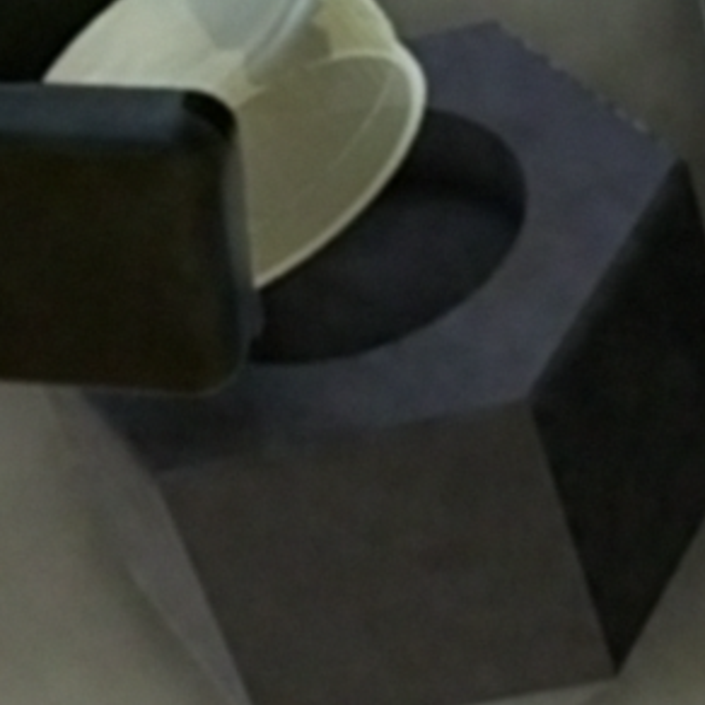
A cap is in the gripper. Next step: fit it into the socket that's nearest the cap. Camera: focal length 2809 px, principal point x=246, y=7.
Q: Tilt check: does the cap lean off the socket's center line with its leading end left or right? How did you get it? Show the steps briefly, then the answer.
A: Leading end at x=267, y=177
10 mm back along its center line: x=188, y=76
If it were straight, that would be at x=226, y=67
The difference has a component of 39.9 px left
At about 14.34 px/mm, that's 39.9 / 14.34 = 2.8 mm
Its tail end leans asin(2.8 / 10) = 16° that way, so its leading end points right
So: Right
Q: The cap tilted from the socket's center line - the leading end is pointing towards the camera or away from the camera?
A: Towards
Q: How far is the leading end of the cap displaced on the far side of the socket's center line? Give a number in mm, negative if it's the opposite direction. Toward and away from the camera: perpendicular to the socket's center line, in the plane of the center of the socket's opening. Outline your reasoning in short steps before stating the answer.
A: Leading end at x=267, y=177, socket at x=337, y=228
Gap along the axis ≈ 8.1 mm
Pushed straight in, it lands at x=298, y=262
Its miss has a component of 17.9 px towards the camera
Scale that way ≈ 8.36 px/mm
Offset = 17.9 / 8.36 = 2.1 mm
So: -2.1
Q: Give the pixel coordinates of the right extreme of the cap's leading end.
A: x=421, y=71
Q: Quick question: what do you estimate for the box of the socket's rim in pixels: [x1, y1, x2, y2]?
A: [152, 106, 526, 364]
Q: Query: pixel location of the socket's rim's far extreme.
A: x=298, y=123
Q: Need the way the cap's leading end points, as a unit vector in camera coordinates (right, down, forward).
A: [0.56, 0.73, 0.40]
